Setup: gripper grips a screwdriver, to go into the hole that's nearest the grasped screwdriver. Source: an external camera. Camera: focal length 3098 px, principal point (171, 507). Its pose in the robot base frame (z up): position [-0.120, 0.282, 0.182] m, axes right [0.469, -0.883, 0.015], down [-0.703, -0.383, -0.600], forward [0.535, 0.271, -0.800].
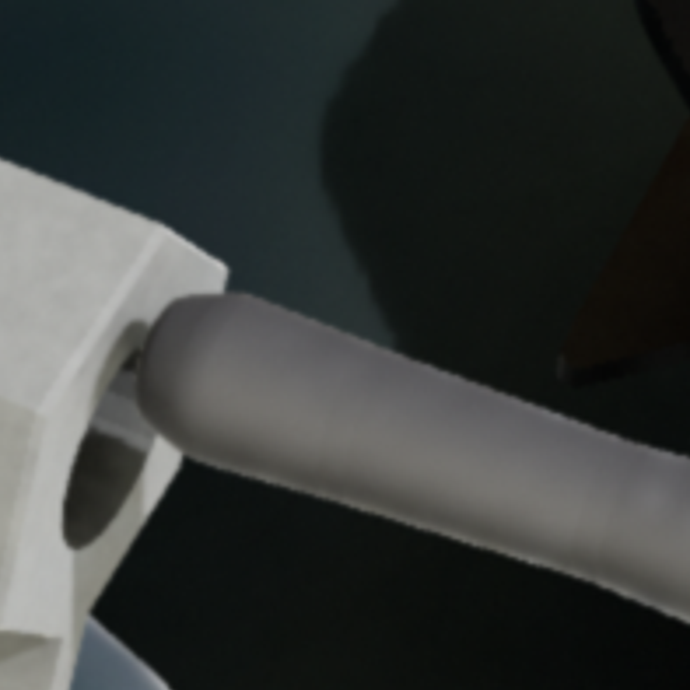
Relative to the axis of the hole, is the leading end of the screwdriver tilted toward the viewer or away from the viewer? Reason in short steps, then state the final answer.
Leading end at (146, 351)
20 mm back along its center line: (490, 470)
If it were straight, that would be at (485, 494)
The difference has a component of 3.7 px toward the viewer
At about 3.56 px/mm, that's 3.7 / 3.56 = 1.0 mm
Its rear end leans asin(1.0 / 20) = 3° that way, so its leading end points away from the viewer
So: away
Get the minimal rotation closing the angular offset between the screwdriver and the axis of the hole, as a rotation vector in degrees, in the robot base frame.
[4, 0, -1]
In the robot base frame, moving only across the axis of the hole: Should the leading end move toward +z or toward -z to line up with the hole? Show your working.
Move toward the bottom of the picture ≈ 5.2 mm, along [-0.82, 0.00, -0.58]
Move away from the viewer ≈ 7.2 mm, along [0.58, 0.00, -0.82]
z: 5.2 × -0.58 + 7.2 × -0.82 = -8.9 mm
So: -z
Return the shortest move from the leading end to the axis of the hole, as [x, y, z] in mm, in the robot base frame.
[-0.1, 0.0, -8.9]
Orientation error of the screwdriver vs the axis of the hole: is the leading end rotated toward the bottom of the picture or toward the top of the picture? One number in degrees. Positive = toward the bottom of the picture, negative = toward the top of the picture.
3
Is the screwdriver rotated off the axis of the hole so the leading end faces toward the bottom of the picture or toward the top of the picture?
down
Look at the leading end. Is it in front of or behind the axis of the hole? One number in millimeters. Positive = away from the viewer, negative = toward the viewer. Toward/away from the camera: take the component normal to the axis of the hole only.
-7.2
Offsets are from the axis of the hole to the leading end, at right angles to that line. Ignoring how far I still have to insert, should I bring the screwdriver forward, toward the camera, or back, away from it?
I should bring it back.
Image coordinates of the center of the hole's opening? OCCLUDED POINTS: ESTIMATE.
(118, 443)
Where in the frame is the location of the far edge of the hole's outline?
(149, 454)
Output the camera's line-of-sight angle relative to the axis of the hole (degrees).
73
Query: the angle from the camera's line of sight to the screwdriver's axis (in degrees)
70
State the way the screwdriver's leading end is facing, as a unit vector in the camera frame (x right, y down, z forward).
[-0.89, -0.32, 0.32]
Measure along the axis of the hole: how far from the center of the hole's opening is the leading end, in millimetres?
1.7 mm
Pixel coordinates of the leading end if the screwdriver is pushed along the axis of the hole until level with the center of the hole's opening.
(119, 340)
